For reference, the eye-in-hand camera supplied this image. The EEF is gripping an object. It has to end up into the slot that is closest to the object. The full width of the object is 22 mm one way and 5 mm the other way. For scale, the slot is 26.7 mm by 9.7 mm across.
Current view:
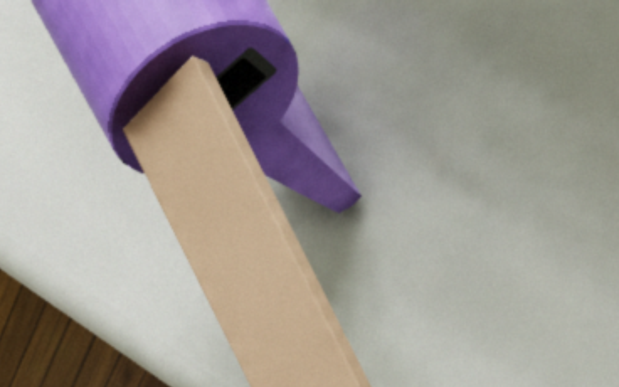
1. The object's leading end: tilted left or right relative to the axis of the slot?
right
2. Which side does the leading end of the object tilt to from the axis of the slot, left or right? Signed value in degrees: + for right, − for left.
+2.7
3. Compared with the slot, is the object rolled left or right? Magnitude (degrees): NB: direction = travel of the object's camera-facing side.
left, 9.4°
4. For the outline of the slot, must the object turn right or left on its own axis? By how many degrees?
right, 9.4°
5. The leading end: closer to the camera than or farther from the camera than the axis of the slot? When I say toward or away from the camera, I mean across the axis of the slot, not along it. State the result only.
closer
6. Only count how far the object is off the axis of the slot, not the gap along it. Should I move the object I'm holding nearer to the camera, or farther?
I should move it farther.
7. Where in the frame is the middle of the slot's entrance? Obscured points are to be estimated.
[208, 108]
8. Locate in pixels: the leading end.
[164, 96]
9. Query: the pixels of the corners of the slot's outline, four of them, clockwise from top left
[149, 140], [243, 56], [266, 76], [176, 155]
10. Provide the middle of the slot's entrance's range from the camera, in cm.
20.7 cm
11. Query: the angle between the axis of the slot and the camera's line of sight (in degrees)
56.4°
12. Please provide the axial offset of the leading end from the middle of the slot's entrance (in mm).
1.9 mm
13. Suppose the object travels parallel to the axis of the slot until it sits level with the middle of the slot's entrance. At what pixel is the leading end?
[160, 89]
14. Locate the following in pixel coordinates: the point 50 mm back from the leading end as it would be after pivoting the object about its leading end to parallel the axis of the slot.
[285, 311]
